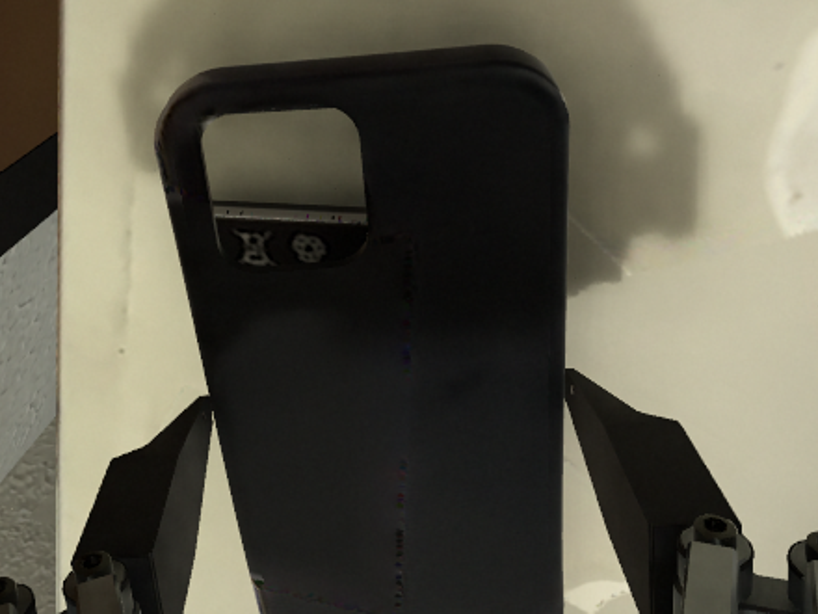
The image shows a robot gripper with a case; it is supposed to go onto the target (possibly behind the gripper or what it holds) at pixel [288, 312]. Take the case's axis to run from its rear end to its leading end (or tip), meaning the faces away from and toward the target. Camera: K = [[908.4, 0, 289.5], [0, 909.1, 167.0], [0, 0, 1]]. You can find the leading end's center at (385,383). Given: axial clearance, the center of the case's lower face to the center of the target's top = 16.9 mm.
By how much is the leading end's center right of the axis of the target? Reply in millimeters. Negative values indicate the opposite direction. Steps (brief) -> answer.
Leading end at (385,383), target at (288,312)
Gap along the axis ≈ 16.9 mm
Pushed straight on, it lands at (402,339)
Its miss has a component of 114.5 px right
Scale that way ≈ 4.19 px/mm
Offset = 114.5 / 4.19 = 27.3 mm
=> +27.3
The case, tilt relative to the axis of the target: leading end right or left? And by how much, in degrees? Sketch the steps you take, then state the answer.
Leading end at (385,383)
10 mm back along its center line: (387,416)
If it were straight, that would be at (374,413)
The difference has a component of 13.5 px right
At about 4.83 px/mm, that's 13.5 / 4.83 = 2.8 mm
Its rear end leans asin(2.8 / 10) = 16° that way, so its leading end points left
=> Left, 16°
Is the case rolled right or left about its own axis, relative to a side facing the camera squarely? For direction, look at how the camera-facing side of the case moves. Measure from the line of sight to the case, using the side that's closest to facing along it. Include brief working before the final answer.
Across its leading end, its midline runs from (221,395) to (555,371)
Square to the camera, that would run from (221,391) to (555,376)
So it's rolled about 2° left
=> Left
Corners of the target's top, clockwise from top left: (174,210), (383,221), (399,413), (208,388)
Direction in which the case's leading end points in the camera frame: [0.05, -0.48, 0.87]
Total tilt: 17°
